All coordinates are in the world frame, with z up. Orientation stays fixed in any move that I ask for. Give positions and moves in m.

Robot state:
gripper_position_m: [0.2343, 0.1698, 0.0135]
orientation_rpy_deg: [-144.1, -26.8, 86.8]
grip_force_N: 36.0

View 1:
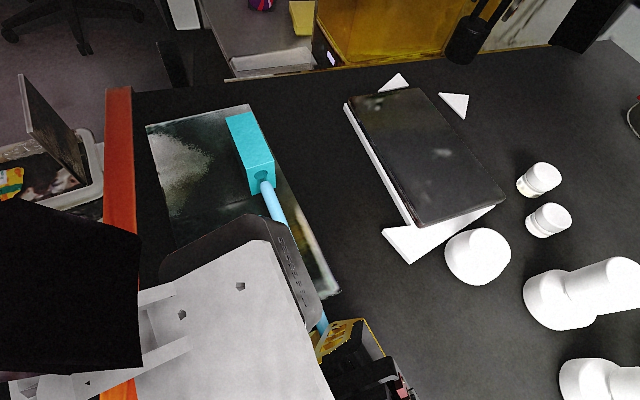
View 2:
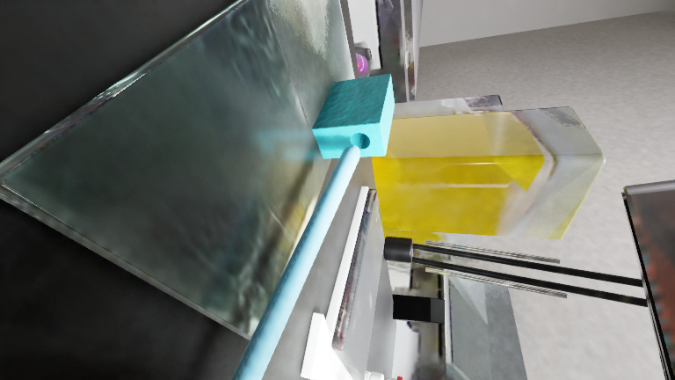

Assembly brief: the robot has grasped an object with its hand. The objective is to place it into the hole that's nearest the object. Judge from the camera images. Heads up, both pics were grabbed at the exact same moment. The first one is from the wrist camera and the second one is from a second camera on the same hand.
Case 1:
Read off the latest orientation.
[-144.1, -26.8, 86.8]

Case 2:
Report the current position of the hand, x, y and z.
[0.2343, 0.1698, 0.0135]
